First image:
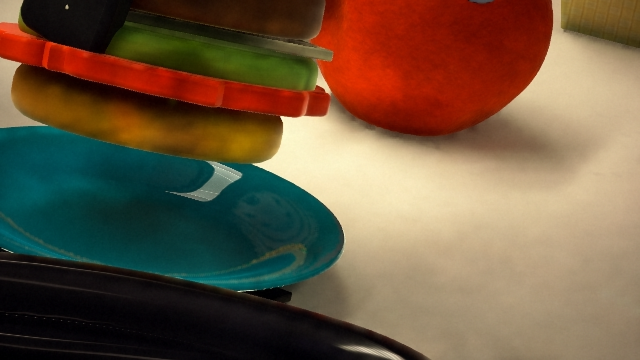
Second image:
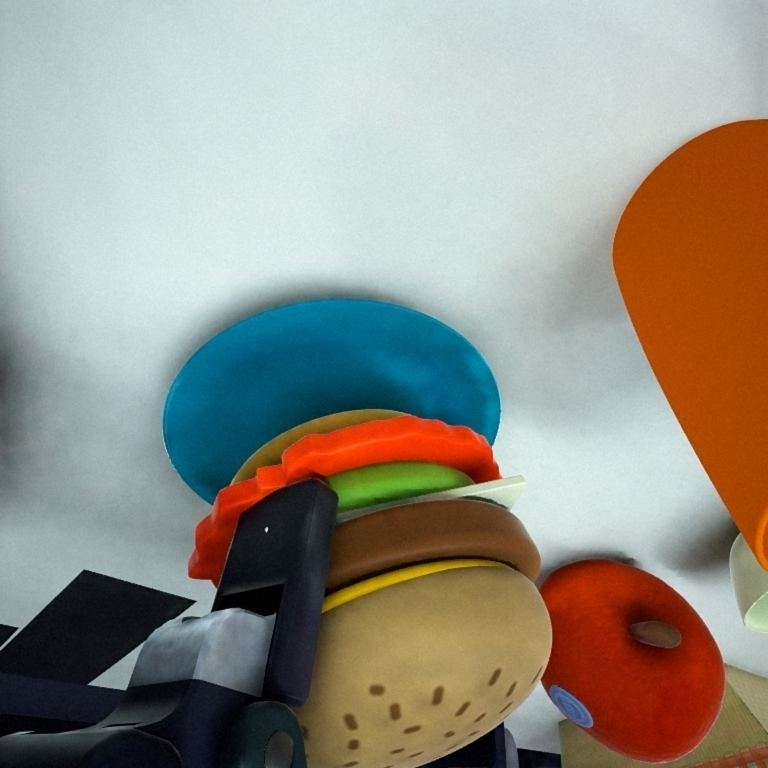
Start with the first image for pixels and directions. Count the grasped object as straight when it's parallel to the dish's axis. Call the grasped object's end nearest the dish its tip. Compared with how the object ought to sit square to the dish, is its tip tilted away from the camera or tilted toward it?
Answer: Toward it
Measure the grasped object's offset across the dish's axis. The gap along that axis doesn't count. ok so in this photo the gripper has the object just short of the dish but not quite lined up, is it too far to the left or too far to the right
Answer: too far to the left
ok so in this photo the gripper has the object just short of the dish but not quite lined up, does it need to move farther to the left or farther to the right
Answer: farther to the right
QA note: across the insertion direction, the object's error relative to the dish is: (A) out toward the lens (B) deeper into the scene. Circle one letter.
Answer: A
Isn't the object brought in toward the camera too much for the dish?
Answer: Yes
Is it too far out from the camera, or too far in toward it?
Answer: Too far in toward the camera, 0.8 mm.
